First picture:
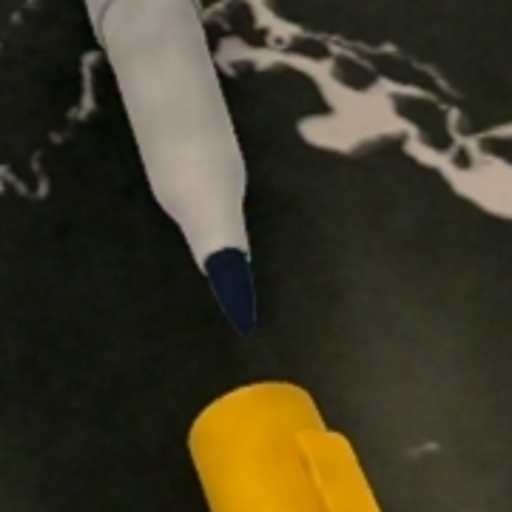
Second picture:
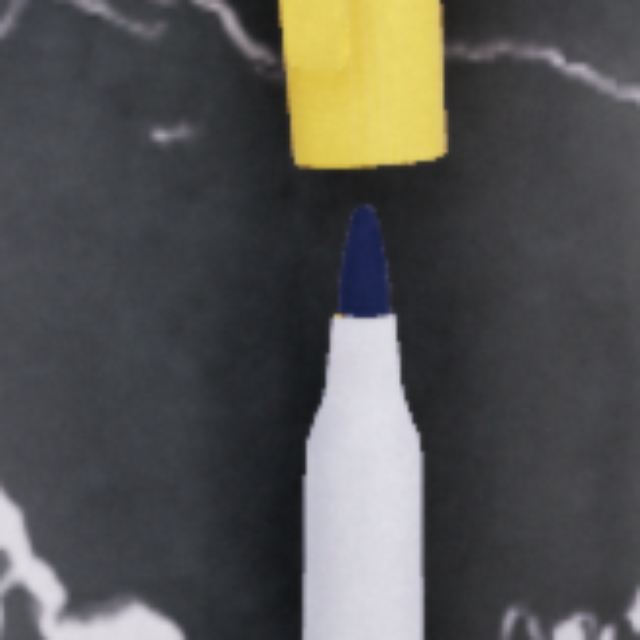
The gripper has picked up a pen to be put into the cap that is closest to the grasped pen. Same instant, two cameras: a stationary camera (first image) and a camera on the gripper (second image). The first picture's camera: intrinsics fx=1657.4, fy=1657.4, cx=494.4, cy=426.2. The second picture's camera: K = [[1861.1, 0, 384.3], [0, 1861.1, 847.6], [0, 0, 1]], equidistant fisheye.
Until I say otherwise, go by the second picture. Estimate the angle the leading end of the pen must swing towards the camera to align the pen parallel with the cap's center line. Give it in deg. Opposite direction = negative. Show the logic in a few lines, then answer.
Leading end at (364, 205)
20 mm back along its center line: (363, 491)
If it were straight, that would be at (382, 487)
The difference has a component of 3.6 px closer to the camera
At about 3.89 px/mm, that's 3.6 / 3.89 = 0.9 mm
Its tail end leans asin(0.9 / 20) = 3° that way, so its leading end points farther from the camera
Final answer: 3

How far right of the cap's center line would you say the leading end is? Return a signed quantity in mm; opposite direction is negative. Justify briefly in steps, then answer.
Leading end at (364, 205), cap at (370, 158)
Gap along the axis ≈ 2.3 mm
Pushed straight in, it lands at (362, 172)
Its miss has a component of 8.8 px left
Scale that way ≈ 14.5 px/mm
Offset = 8.8 / 14.5 = 0.6 mm
Final answer: -0.6

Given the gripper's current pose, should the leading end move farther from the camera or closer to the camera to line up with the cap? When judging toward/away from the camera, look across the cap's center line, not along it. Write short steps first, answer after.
The second picture: leading end at (364, 205), cap at (370, 158)
The first picture: leading end at (247, 332), cap at (251, 425)
Let g be the gap along the axis, d the offset away from the second picture's camera, and s the offset to the right in the second picture
s ≈ -0.6 mm
In the second picture it looks 3.2 mm out along the axis: 1.0 g - 0.1 d = 3.2
In the first picture it looks 7.0 mm out along the axis: 0.81 g - 0.58 d + 0.12 s = 7.0
Solving: g = 2.3 mm, d = -9.0 mm
Final answer: farther

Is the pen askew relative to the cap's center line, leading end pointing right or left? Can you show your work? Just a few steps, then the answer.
Leading end at (364, 205)
20 mm back along its center line: (363, 491)
If it were straight, that would be at (382, 487)
The difference has a component of 19.0 px left
At about 14.34 px/mm, that's 19.0 / 14.34 = 1.3 mm
Its tail end leans asin(1.3 / 20) = 4° that way, so its leading end points right
Final answer: right
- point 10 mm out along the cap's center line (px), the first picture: (216, 338)
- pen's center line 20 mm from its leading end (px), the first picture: (191, 154)
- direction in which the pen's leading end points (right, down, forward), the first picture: [0.32, 0.79, -0.52]
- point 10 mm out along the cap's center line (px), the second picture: (378, 293)
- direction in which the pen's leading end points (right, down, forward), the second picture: [0.01, -0.91, -0.41]
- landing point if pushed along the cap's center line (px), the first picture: (256, 353)
